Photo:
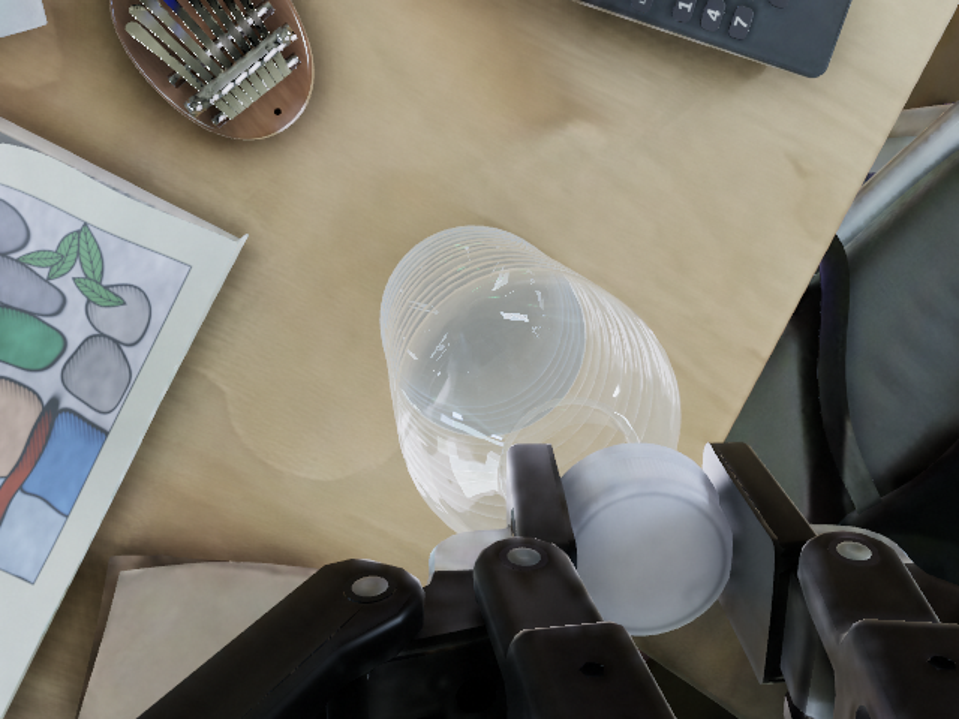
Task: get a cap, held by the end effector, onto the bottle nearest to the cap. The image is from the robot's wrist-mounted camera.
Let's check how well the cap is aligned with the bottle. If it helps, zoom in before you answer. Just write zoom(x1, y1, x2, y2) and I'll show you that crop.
zoom(450, 330, 770, 650)
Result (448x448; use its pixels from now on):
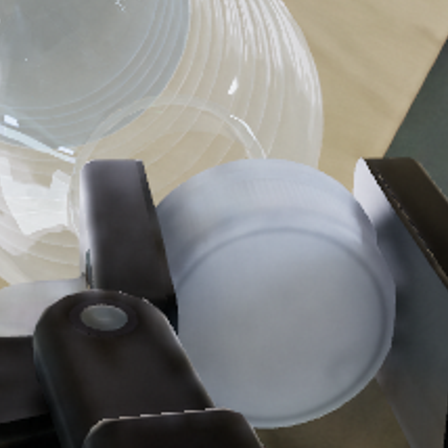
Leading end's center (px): [253, 270]
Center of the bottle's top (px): [172, 197]
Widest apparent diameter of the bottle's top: 208 px
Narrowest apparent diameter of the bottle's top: 194 px
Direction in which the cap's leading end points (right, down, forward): [-0.03, -0.36, 0.93]
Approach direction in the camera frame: [-0.12, -0.20, 0.97]
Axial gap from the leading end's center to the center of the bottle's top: 29.3 mm
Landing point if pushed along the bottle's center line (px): [196, 191]
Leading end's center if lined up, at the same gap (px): [225, 276]
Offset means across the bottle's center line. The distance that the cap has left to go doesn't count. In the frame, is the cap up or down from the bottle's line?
It's up from the line in the frame.
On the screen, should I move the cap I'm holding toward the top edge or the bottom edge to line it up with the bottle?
bottom
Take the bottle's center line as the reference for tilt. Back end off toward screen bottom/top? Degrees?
Toward screen bottom, 9°
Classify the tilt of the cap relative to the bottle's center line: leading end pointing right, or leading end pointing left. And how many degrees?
5 deg right
